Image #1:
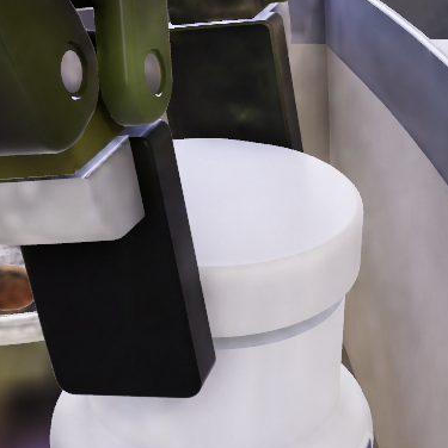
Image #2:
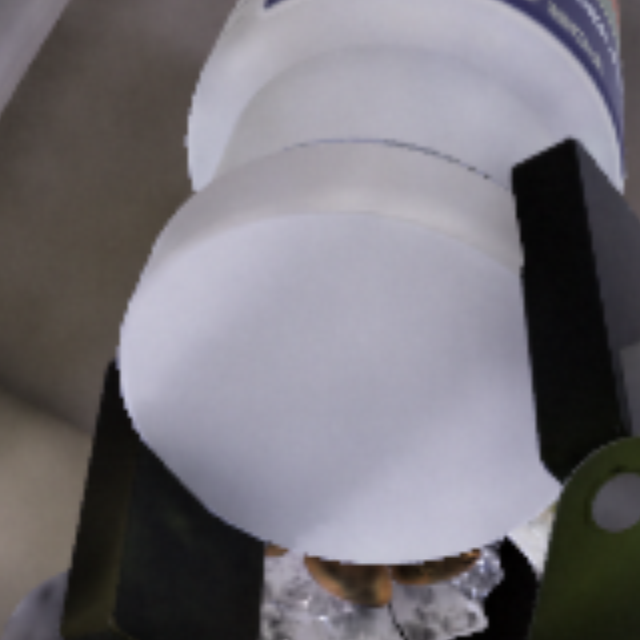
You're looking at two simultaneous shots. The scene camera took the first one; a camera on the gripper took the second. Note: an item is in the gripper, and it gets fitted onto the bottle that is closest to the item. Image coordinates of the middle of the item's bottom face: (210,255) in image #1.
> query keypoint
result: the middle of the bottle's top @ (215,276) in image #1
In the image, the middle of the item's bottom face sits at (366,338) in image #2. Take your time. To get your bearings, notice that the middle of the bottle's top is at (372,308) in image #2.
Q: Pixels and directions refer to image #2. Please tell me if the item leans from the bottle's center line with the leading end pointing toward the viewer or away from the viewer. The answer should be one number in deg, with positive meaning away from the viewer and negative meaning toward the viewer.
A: 1

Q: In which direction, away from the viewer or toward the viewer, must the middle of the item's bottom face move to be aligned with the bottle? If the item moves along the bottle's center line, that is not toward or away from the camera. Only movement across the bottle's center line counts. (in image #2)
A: toward

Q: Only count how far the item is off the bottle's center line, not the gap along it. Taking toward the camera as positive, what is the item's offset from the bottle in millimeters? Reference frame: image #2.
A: -2 mm

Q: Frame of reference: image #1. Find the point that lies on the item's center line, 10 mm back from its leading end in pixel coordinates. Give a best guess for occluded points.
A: (211,197)

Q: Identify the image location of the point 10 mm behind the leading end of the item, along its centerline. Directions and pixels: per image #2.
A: (353,402)

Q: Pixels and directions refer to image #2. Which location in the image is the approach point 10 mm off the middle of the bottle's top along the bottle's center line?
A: (358,371)

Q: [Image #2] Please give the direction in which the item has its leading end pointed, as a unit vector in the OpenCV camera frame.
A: [0.11, -0.49, 0.86]

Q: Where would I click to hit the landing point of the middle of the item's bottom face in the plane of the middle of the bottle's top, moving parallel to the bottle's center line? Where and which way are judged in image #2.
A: (370,320)

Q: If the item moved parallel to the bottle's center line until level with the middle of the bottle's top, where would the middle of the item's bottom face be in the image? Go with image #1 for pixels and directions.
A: (210,271)

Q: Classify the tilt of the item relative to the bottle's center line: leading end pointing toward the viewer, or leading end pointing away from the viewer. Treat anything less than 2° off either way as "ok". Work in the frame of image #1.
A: ok
